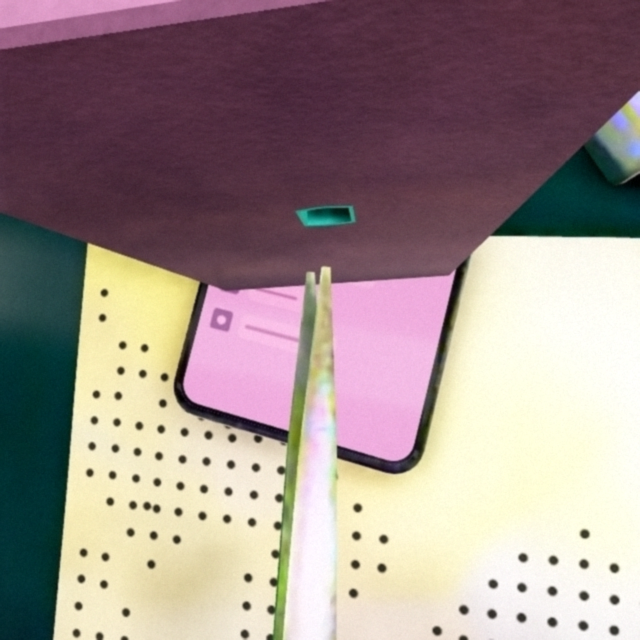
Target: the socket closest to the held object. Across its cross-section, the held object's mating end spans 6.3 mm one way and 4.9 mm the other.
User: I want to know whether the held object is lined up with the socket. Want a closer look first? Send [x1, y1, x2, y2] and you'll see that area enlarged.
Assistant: [240, 200, 520, 480]
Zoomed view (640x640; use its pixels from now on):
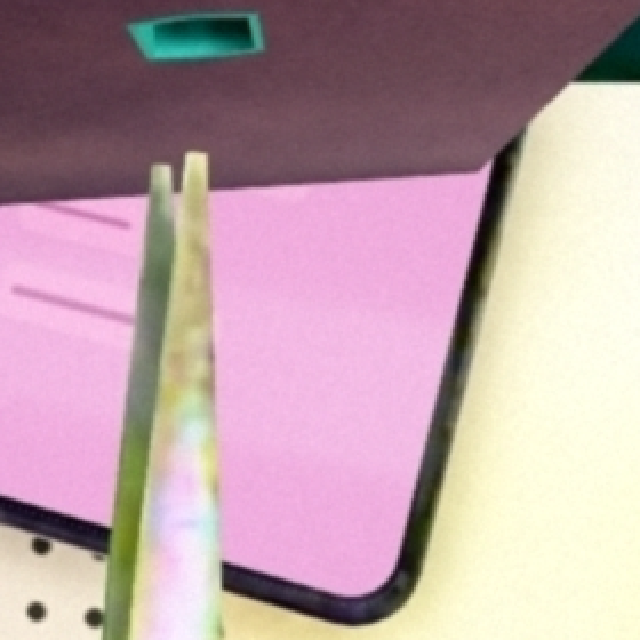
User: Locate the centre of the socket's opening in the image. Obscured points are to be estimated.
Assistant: (198, 38)
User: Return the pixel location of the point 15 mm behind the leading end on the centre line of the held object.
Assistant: (170, 371)
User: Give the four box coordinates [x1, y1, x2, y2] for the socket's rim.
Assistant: [137, 17, 255, 57]
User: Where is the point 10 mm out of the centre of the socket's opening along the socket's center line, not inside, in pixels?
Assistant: (207, 200)
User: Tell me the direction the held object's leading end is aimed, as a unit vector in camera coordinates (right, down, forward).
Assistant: [0.04, -1.00, 0.07]
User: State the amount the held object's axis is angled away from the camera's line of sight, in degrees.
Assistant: 80
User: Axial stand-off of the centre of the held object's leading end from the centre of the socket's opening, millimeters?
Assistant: 6 mm
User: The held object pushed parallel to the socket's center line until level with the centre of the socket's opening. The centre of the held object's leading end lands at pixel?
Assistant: (174, 79)
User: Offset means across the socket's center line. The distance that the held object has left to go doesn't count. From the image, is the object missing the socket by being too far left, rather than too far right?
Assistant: Yes
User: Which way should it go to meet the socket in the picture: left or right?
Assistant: Right
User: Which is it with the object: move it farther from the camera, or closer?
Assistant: Move it closer to the camera, 10 mm.
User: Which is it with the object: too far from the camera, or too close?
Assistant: Too far from the camera, 10 mm.
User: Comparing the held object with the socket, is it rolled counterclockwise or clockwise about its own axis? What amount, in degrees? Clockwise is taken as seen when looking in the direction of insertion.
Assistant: 35° clockwise
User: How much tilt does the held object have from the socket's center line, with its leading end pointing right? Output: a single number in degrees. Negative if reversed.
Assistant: +5
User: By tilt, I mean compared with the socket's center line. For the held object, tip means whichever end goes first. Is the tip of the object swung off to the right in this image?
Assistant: Yes.
